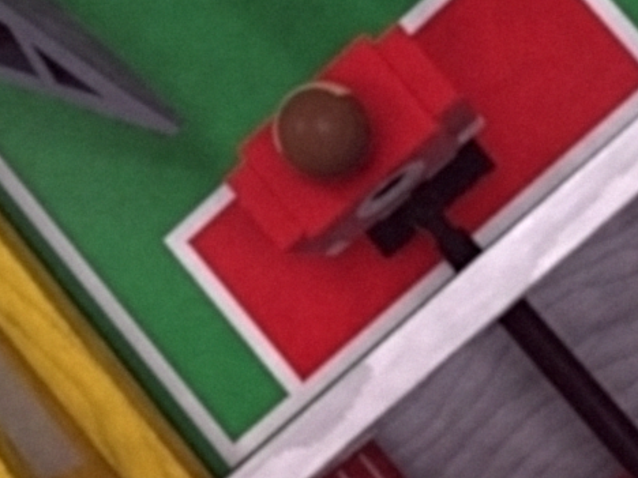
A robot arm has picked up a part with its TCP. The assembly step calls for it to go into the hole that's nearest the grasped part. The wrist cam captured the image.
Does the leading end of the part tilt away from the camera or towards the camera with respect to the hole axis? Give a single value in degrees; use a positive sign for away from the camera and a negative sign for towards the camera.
4
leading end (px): x=412, y=195
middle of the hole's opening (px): x=390, y=189
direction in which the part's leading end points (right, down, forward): [-0.65, -0.75, 0.13]
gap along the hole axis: 2.2 mm
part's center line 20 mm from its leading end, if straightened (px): x=503, y=301
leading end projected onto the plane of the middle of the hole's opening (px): x=402, y=184
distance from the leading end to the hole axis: 2.9 mm
